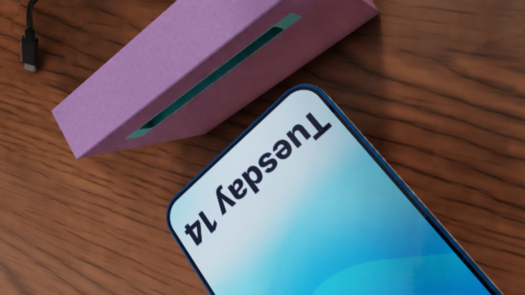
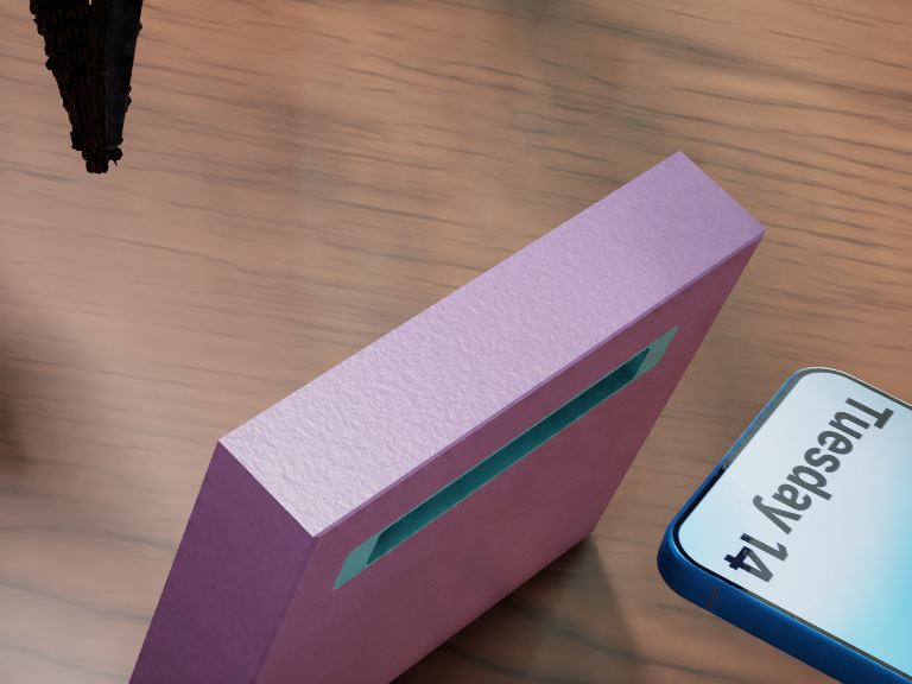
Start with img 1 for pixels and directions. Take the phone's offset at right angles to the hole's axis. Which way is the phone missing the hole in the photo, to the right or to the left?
It's missing it to the left.
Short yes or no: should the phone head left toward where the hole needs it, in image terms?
No
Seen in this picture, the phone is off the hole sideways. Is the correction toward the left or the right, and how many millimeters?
Toward the right, 4.0 mm
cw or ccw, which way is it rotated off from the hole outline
cw
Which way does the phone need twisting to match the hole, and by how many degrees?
Counterclockwise, 8.8°
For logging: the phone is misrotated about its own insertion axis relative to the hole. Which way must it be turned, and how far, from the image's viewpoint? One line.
counterclockwise 8.8 degrees
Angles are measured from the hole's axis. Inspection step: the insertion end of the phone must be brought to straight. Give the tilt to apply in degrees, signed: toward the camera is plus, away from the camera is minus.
14.6°
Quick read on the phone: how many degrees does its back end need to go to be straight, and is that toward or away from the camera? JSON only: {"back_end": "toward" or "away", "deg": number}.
{"back_end": "away", "deg": 14.6}
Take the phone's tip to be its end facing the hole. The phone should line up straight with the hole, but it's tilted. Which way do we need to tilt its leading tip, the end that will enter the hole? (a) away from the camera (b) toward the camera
b
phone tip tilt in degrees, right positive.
-6.7
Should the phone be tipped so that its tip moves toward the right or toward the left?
Its tip should move toward the right.
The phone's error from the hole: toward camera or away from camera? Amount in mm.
Toward camera, 31.5 mm.
